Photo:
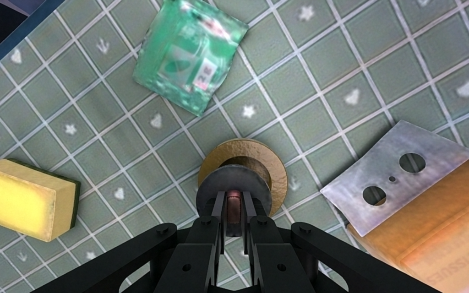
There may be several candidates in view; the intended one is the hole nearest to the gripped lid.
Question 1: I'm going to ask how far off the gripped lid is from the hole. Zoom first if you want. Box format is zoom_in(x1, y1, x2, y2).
zoom_in(150, 100, 300, 250)
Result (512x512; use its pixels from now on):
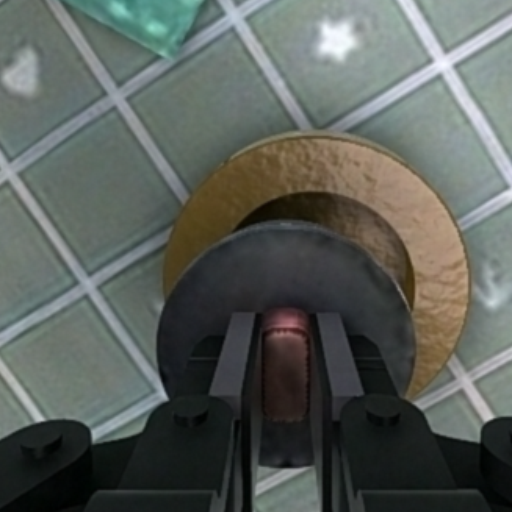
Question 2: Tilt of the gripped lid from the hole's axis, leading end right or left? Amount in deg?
left, 4 degrees
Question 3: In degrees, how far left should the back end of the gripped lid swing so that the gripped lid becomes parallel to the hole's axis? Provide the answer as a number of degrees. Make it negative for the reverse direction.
4
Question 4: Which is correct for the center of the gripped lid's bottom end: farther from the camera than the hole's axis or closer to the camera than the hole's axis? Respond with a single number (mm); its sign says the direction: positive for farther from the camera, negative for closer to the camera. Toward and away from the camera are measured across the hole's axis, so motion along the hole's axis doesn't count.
-0.6
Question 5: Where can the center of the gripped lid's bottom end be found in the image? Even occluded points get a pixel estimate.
(286,319)
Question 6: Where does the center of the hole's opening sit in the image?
(313,288)
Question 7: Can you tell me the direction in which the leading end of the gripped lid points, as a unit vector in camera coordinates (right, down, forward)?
[0.00, -0.16, 0.99]
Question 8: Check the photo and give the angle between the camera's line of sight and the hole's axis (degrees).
22 degrees
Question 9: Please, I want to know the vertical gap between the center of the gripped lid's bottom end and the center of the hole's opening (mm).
23.8 mm
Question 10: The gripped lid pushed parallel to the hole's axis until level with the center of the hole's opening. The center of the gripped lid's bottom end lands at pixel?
(291,284)
